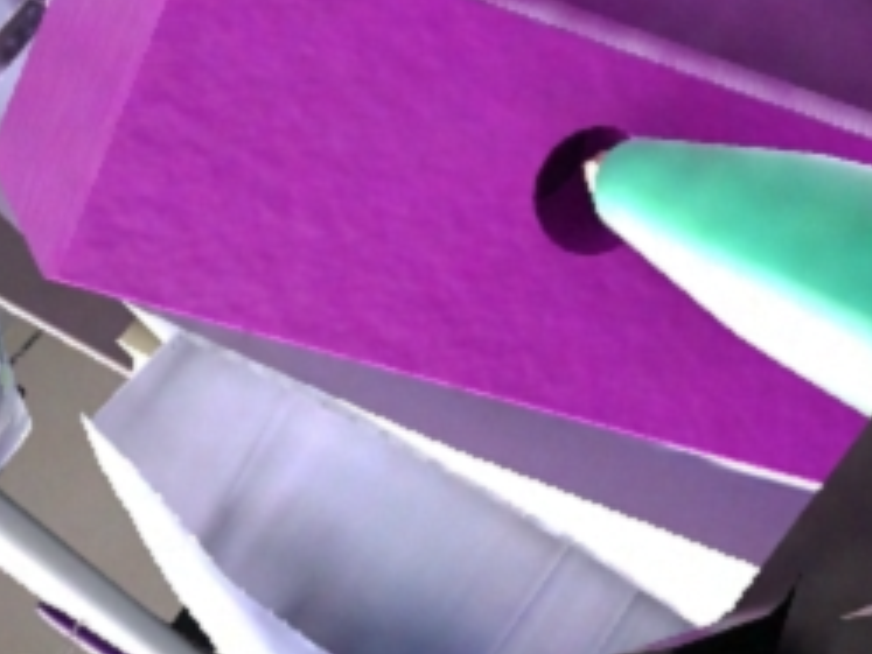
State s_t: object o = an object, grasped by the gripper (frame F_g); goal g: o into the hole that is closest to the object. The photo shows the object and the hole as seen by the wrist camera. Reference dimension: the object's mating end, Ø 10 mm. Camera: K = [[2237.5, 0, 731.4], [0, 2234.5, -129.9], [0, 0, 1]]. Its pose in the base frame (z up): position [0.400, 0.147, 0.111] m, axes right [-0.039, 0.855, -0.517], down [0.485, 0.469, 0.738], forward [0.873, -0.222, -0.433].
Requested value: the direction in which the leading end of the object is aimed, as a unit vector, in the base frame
[0.76, -0.62, -0.18]
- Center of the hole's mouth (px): [596, 190]
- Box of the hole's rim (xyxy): [533, 126, 657, 255]
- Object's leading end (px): [590, 166]
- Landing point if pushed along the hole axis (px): [580, 159]

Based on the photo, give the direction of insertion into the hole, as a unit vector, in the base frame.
[0.74, -0.62, -0.27]

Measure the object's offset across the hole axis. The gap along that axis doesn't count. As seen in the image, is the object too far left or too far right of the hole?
Too far left
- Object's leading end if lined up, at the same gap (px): [605, 197]
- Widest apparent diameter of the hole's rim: 134 px
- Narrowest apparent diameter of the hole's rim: 118 px

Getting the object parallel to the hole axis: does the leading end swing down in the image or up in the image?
Up

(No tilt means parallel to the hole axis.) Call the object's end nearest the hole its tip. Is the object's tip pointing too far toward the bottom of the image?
Yes
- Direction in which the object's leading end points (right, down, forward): [-0.47, -0.06, 0.88]
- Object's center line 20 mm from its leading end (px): [696, 210]
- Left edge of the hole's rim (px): [533, 198]
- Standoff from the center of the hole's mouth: 2.3 mm

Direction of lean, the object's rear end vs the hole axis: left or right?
Right

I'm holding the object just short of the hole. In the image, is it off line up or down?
up

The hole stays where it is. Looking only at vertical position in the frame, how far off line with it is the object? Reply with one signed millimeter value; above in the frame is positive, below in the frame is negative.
+3.0 mm
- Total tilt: 5°
